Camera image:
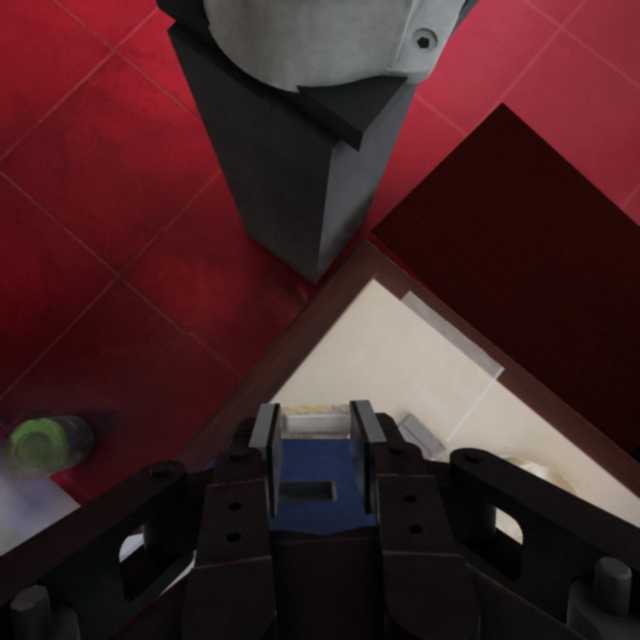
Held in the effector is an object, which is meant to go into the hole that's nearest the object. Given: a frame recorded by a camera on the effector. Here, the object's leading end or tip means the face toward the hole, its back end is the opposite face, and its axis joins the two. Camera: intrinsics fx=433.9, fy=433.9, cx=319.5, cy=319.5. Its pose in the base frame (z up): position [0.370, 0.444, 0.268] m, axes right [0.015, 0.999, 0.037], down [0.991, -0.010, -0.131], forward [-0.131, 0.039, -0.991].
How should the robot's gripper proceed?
Tilt the object's back end 2 degrees further from the camera, pivoting on its leading end. Move the object 7.8 mm to the left and 8.5 mm further from the camera. Then push it straight in.
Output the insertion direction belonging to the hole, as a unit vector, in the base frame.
[0.87, 0.00, -0.49]
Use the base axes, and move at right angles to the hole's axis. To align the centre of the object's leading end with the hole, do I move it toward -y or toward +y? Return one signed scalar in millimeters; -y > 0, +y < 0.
7.8
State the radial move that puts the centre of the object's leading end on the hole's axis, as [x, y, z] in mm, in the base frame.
[-4.2, -7.8, -7.4]
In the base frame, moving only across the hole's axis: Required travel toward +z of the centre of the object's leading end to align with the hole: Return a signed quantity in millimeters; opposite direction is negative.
-7.4
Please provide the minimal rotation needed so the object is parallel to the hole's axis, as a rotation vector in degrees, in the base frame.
[0, -2, 0]
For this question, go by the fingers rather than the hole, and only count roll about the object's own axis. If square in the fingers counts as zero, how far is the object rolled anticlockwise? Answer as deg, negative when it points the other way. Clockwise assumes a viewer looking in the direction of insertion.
2
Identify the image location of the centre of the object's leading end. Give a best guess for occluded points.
(314, 435)
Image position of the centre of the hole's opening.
(295, 491)
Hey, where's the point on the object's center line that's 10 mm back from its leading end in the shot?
(314, 413)
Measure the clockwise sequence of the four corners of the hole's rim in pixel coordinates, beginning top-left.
(259, 483), (331, 481), (333, 500), (256, 502)
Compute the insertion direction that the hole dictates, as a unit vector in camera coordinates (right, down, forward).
[-0.01, 0.93, 0.37]
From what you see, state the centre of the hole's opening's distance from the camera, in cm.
19.5 cm
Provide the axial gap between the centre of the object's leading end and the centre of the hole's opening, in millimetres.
34.4 mm
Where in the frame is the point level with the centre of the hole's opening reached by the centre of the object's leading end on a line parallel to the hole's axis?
(314, 506)
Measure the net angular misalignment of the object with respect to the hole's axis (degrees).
2 degrees
